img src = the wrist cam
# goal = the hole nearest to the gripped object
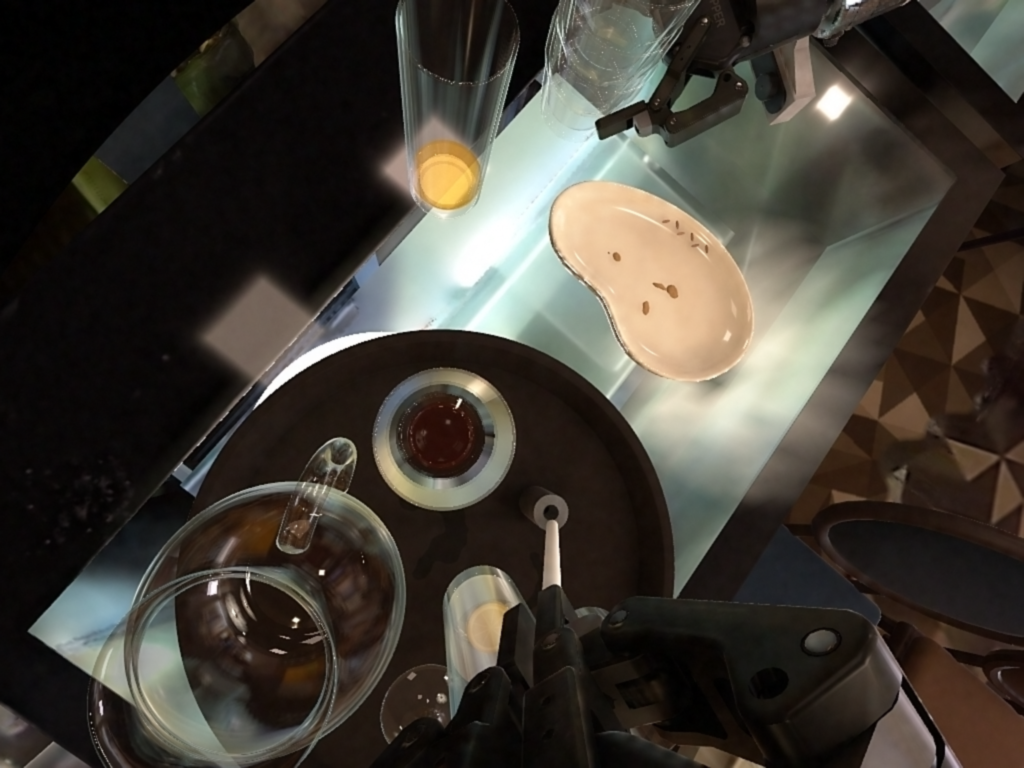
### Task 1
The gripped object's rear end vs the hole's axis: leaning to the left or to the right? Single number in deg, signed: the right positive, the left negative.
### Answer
-15

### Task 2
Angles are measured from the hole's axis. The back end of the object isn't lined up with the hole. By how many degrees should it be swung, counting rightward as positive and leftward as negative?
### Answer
+15°

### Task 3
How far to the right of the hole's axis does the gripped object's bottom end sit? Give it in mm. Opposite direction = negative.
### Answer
0

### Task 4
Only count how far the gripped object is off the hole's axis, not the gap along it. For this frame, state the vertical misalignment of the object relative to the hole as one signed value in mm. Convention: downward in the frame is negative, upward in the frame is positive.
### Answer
-8 mm

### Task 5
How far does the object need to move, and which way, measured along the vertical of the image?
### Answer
8 mm toward the top
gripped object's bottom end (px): (552, 525)
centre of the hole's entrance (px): (551, 512)
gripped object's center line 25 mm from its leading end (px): (552, 533)
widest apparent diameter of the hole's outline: 16 px
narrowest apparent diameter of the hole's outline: 15 px
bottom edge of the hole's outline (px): (551, 520)
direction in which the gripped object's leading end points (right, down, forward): [0.08, 0.08, 0.99]
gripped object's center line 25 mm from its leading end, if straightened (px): (562, 533)
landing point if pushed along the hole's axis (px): (550, 524)
